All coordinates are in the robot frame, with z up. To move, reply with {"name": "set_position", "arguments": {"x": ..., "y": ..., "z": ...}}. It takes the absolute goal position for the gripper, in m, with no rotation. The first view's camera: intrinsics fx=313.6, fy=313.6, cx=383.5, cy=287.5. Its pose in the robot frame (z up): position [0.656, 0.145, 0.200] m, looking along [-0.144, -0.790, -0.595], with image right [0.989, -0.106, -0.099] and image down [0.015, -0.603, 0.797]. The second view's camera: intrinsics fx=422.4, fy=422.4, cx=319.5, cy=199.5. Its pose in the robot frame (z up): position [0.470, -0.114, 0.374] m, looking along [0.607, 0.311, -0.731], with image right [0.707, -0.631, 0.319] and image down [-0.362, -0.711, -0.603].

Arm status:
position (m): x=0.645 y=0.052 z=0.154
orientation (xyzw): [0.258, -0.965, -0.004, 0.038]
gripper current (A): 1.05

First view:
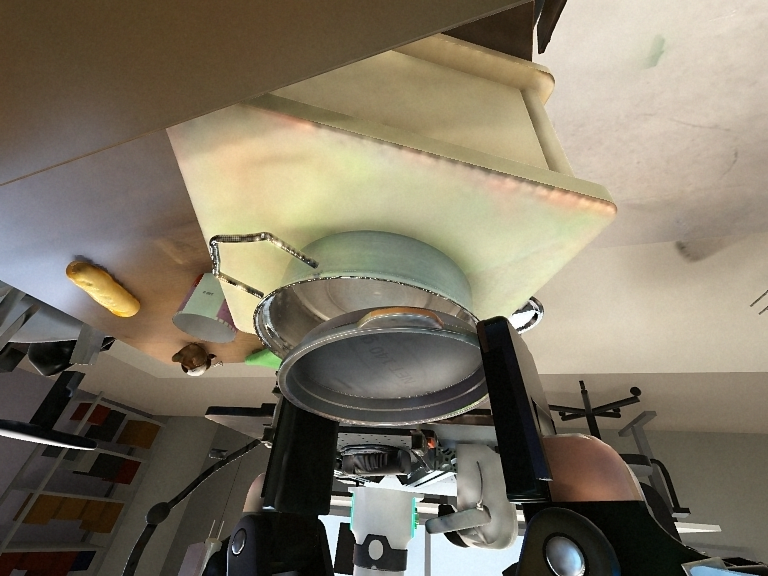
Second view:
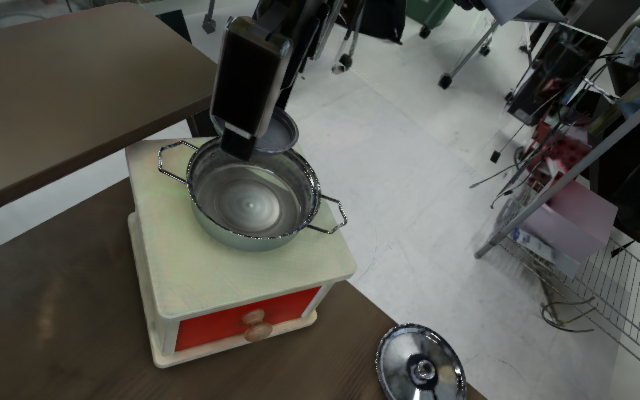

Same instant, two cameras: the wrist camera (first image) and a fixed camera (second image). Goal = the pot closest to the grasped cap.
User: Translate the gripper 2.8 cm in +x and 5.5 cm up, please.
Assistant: {"name": "set_position", "arguments": {"x": 0.673, "y": 0.052, "z": 0.209}}
